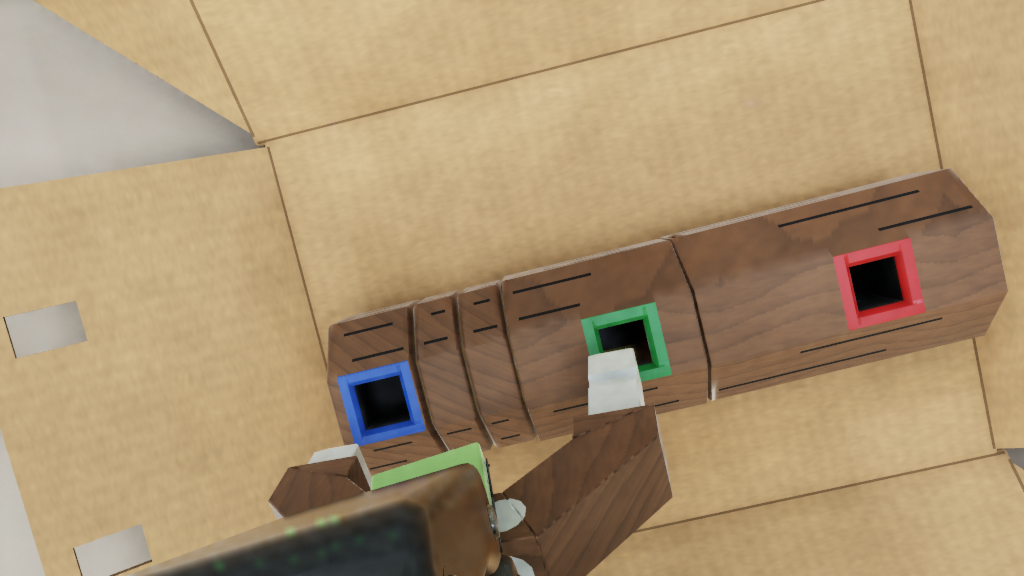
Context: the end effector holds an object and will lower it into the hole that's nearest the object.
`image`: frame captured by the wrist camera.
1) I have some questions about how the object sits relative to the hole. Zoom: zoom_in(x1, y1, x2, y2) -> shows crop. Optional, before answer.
zoom_in(480, 260, 710, 490)
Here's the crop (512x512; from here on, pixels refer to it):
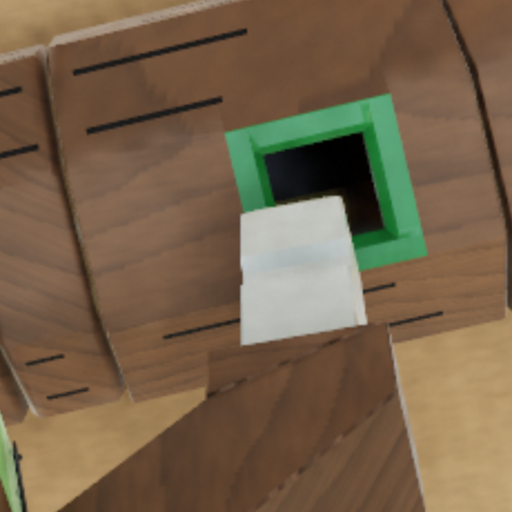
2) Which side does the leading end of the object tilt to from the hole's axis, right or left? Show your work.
Leading end at (299,234)
30 mm back along its center line: (310,378)
If it were straight, that would be at (331,294)
The difference has a component of 18.0 px left
At about 9.86 px/mm, that's 18.0 / 9.86 = 1.8 mm
Its tail end leans asin(1.8 / 30) = 3° that way, so its leading end points right
Answer: Right
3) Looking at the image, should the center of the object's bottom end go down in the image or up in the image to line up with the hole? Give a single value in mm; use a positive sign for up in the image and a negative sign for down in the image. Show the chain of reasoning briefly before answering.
Leading end at (299,234), hole at (325,194)
Gap along the axis ≈ 8.1 mm
Pushed straight in, it lands at (292,221)
Its miss has a component of 27.2 px down in the image
Scale that way ≈ 7.9 px/mm
Offset = 27.2 / 7.9 = 3.4 mm
Answer: 3.4
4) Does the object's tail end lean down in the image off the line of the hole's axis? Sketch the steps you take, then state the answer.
Leading end at (299,234)
30 mm back along its center line: (310,378)
If it were straight, that would be at (331,294)
The difference has a component of 88.0 px down in the image
At about 9.61 px/mm, that's 88.0 / 9.61 = 9.2 mm
Its tail end leans asin(9.2 / 30) = 18° that way, so its leading end points up in the image
Answer: Yes
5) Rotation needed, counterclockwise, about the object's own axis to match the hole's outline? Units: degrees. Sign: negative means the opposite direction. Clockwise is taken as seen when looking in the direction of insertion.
0
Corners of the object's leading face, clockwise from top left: (249,205), (332,190), (349,262), (267,277)
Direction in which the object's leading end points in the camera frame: [0.10, -0.39, 0.91]
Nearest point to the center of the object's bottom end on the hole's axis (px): (334,206)
